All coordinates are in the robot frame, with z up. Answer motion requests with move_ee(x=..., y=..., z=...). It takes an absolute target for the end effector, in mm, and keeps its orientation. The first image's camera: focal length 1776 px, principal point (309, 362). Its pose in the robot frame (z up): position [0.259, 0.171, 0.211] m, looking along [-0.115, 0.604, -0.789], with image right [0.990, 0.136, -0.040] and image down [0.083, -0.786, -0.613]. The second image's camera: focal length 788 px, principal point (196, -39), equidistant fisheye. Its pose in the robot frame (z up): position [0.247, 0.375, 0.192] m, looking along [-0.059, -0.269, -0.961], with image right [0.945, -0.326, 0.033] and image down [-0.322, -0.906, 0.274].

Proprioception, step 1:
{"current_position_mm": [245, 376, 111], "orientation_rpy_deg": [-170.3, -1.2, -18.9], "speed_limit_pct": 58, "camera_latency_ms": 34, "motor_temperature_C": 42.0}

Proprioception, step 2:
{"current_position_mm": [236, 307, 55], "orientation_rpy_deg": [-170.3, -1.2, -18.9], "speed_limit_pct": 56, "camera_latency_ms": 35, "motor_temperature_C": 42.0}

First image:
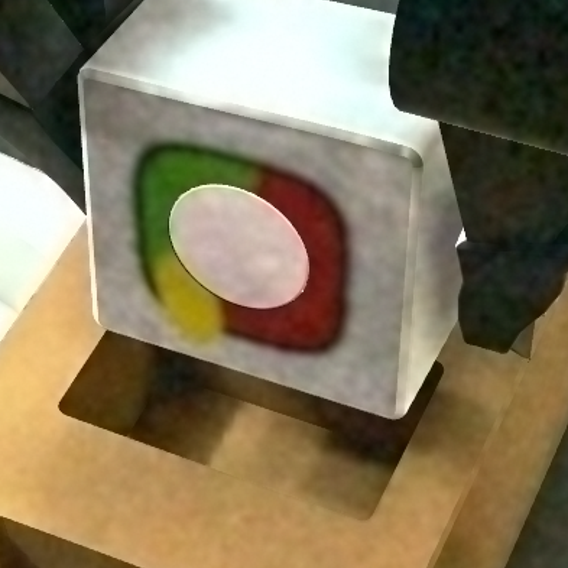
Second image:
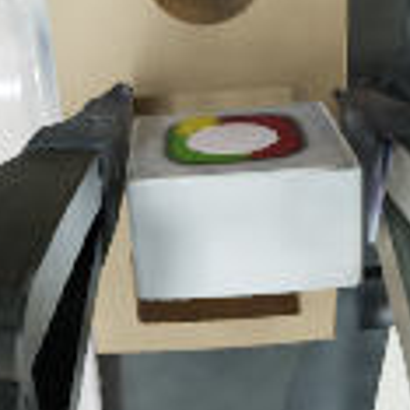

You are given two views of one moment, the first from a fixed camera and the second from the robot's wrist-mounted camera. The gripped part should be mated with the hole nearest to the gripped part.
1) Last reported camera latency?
35 ms
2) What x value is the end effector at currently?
236 mm
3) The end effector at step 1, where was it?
[245, 376, 111]
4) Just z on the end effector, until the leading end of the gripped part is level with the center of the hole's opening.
move_ee(x=236, y=307, z=44)
